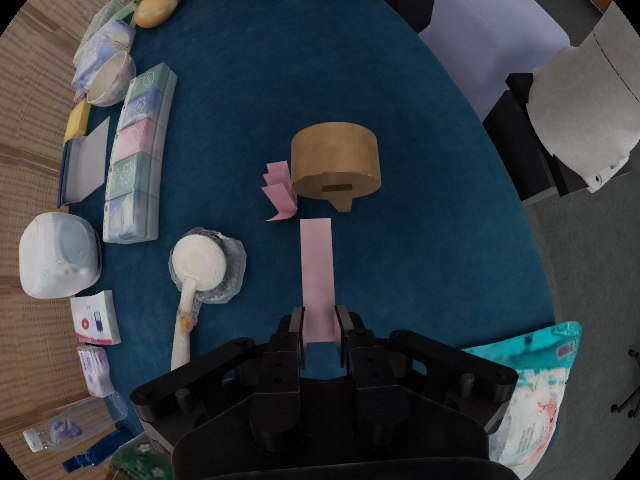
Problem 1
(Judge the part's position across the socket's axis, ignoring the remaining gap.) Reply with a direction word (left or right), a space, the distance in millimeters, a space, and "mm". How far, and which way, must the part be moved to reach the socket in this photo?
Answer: right 15 mm
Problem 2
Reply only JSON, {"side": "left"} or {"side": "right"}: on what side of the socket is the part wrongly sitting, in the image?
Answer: {"side": "left"}
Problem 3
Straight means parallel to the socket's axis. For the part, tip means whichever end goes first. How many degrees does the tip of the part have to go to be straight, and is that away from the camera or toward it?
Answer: 4.0°, toward the camera
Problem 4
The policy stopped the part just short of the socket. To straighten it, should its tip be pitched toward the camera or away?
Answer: Its tip should be pitched toward the camera.
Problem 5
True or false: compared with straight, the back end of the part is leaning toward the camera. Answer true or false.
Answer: true
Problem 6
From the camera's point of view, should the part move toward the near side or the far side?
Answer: Toward the far side.
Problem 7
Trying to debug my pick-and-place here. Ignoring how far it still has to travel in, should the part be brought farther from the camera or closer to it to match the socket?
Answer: Farther
